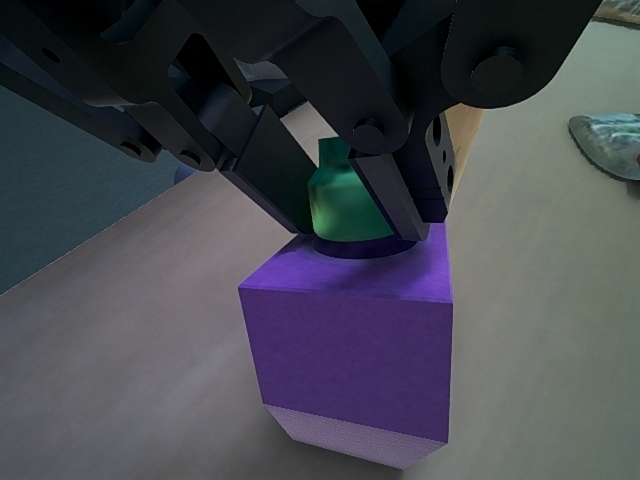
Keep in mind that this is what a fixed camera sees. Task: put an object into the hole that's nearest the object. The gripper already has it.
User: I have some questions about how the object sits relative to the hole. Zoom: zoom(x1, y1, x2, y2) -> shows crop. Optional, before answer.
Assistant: zoom(280, 100, 490, 310)
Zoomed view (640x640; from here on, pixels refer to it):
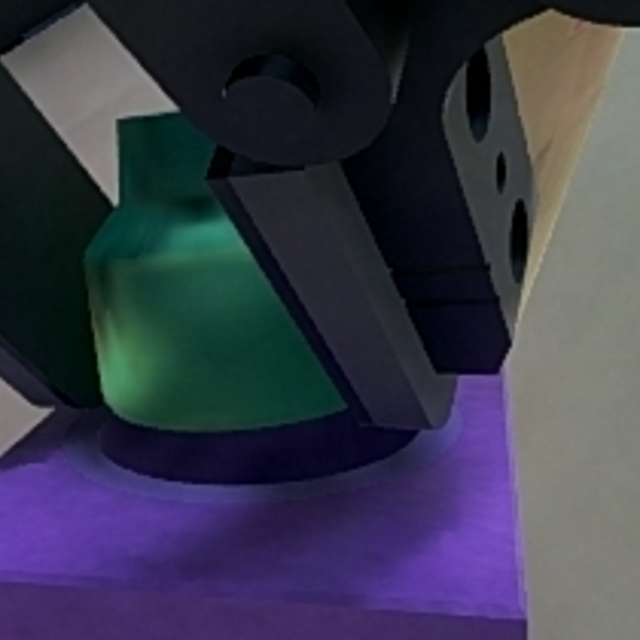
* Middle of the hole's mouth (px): (255, 421)
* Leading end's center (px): (252, 380)
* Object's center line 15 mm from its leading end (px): (234, 238)
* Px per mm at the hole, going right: 9.4
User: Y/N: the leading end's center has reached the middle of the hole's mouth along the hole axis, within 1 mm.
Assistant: No
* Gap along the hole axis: 4.8 mm
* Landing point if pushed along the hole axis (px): (255, 422)
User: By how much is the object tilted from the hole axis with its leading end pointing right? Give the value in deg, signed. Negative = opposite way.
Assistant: 3
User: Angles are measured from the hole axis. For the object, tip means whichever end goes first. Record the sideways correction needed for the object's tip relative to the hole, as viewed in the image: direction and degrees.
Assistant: Left, 3°
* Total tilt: 3°
